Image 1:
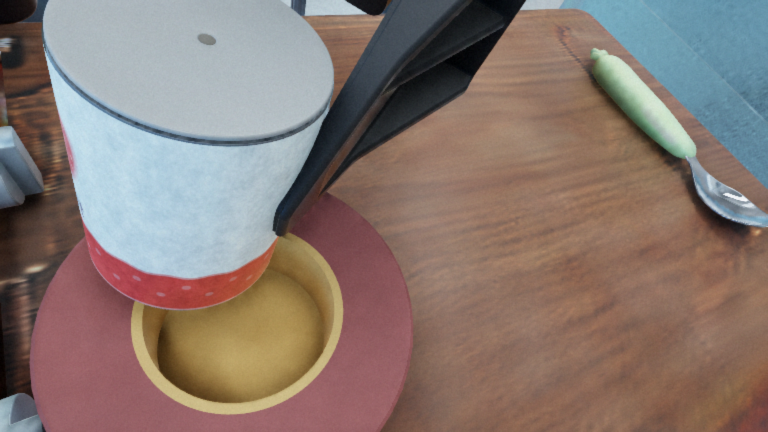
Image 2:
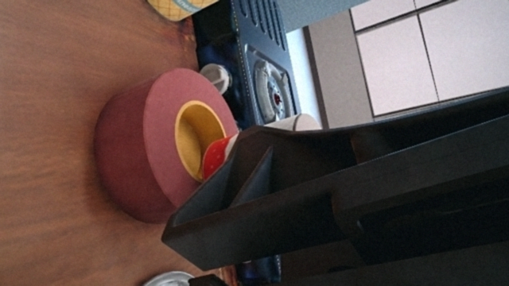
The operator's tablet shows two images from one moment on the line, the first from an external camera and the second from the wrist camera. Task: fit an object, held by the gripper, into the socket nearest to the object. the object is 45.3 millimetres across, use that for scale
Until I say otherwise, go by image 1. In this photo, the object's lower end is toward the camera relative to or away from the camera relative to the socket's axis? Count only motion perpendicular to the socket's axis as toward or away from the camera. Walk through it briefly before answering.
Image 1: leading end at (188, 233), socket at (244, 307)
Image 2: leading end at (227, 174), socket at (205, 141)
Let g be the gap along the axis, d the offset away from image 1's camera, and s the offset to the right in image 1
s ≈ -11.5 mm
In image 1 it looks 20.7 mm out along the axis: 0.4 g + 0.91 d + 0.1 s = 20.7
In image 2 it looks 8.2 mm out along the axis: 0.82 g - 0.16 d - 0.55 s = 8.2
Solving: g = 6.4 mm, d = 21.2 mm
Answer: away
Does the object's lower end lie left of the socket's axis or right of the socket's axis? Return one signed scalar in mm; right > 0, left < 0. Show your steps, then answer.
Leading end at (188, 233), socket at (244, 307)
Gap along the axis ≈ 6.4 mm
Pushed straight in, it lands at (190, 245)
Its miss has a component of 45.0 px left
Scale that way ≈ 3.93 px/mm
Offset = 45.0 / 3.93 = 11.5 mm
Answer: -11.5
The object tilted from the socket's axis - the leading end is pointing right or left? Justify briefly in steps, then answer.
Leading end at (188, 233)
50 mm back along its center line: (202, 90)
If it were straight, that would be at (158, 85)
The difference has a component of 43.1 px right
At about 5.94 px/mm, that's 43.1 / 5.94 = 7.3 mm
Its tail end leans asin(7.3 / 50) = 8° that way, so its leading end points left
Answer: left
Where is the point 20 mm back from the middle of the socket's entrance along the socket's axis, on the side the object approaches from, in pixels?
(243, 272)
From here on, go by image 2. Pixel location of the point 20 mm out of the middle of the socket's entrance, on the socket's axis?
(232, 135)
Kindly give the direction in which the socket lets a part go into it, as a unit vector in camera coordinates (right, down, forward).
[-0.88, 0.20, 0.42]
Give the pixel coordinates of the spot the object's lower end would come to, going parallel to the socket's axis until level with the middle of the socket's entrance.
(218, 175)
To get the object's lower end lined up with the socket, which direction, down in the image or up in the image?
up
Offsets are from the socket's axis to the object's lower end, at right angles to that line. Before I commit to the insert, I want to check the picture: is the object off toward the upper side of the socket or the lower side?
It's off toward the lower side in the picture.
